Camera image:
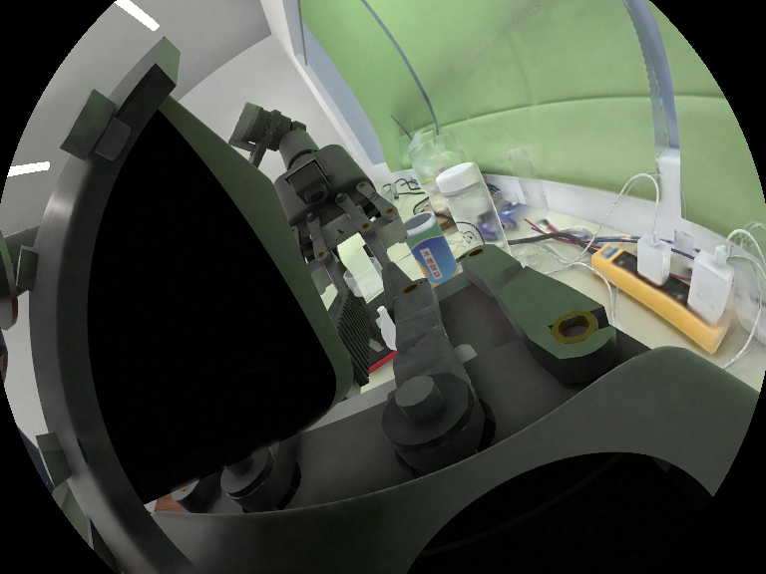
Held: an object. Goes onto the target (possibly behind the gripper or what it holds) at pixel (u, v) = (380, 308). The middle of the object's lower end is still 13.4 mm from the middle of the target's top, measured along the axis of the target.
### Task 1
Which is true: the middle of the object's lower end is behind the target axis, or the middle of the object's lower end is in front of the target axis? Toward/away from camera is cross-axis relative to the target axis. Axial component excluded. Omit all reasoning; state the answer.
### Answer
in front
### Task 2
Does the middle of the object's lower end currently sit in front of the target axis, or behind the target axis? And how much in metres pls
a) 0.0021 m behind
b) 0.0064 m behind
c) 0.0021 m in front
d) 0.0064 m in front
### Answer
d
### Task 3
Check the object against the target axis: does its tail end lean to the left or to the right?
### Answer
right
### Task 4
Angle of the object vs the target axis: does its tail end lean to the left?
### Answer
no
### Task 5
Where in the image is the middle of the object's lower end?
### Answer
(374, 293)
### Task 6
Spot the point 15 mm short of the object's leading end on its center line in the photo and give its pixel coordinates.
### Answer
(361, 270)
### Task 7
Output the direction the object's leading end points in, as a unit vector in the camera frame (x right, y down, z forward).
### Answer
[0.43, 0.78, 0.46]
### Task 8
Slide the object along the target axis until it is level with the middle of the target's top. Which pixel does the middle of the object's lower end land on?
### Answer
(386, 311)
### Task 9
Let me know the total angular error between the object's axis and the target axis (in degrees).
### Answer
4°
